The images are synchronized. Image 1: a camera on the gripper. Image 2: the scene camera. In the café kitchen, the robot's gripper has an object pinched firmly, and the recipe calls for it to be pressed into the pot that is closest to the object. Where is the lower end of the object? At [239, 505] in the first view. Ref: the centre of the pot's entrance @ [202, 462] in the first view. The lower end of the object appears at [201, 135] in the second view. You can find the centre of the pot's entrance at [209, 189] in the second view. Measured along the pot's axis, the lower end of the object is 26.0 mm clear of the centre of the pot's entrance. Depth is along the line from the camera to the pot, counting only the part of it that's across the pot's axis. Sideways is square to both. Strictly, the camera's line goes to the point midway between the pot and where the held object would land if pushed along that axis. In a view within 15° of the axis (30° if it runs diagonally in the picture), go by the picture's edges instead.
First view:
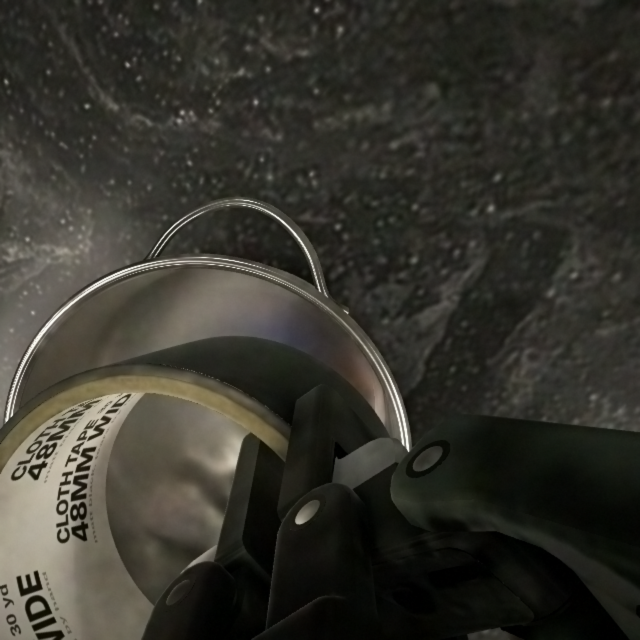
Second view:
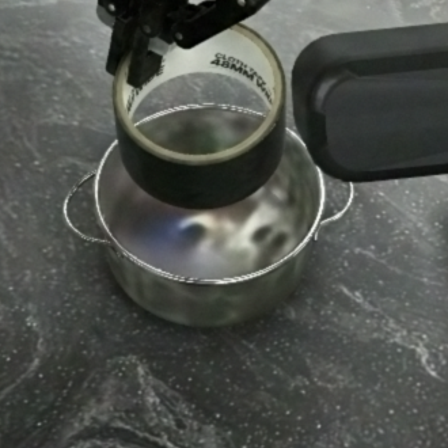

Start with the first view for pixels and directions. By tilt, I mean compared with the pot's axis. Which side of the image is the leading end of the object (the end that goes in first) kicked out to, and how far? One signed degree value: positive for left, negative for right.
-12°

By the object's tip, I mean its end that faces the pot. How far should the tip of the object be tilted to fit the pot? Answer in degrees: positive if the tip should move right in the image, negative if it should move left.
-12°

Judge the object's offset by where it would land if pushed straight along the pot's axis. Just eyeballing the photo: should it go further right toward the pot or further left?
It should go further left.

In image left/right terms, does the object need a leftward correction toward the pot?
Yes

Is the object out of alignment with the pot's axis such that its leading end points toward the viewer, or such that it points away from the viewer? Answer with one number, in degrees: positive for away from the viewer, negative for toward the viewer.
1

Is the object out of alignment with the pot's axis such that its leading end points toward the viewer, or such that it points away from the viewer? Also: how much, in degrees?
1° away

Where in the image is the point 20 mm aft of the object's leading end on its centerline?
[208, 534]

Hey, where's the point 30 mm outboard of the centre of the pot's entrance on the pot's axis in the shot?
[175, 508]

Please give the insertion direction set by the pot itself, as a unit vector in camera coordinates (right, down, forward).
[0.06, -0.18, 0.98]

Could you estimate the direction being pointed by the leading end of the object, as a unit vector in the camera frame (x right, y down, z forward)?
[0.24, -0.07, 0.97]

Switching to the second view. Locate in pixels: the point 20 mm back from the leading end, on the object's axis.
[200, 116]

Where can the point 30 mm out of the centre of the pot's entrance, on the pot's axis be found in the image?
[209, 152]

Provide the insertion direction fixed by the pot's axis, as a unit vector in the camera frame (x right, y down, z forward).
[0.01, 0.63, 0.78]

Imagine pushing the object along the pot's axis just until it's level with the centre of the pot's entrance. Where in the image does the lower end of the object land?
[201, 167]

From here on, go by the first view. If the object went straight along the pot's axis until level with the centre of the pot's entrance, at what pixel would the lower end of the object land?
[255, 465]
